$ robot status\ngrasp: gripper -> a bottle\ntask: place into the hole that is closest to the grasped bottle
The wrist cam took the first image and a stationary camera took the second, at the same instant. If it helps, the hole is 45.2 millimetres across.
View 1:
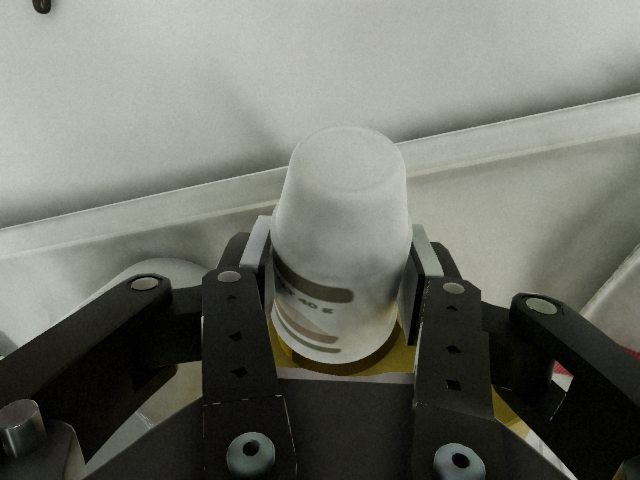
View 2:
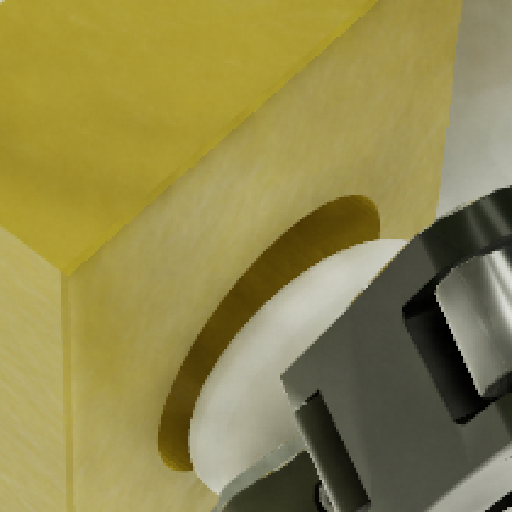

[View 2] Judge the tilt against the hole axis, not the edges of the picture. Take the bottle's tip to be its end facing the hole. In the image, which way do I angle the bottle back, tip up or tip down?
Tip down
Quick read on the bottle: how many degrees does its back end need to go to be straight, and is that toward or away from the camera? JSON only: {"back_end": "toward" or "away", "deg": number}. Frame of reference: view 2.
{"back_end": "away", "deg": 9}
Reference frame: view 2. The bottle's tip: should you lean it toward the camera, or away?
toward
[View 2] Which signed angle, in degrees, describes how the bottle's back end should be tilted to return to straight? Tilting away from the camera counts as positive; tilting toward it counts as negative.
+9°
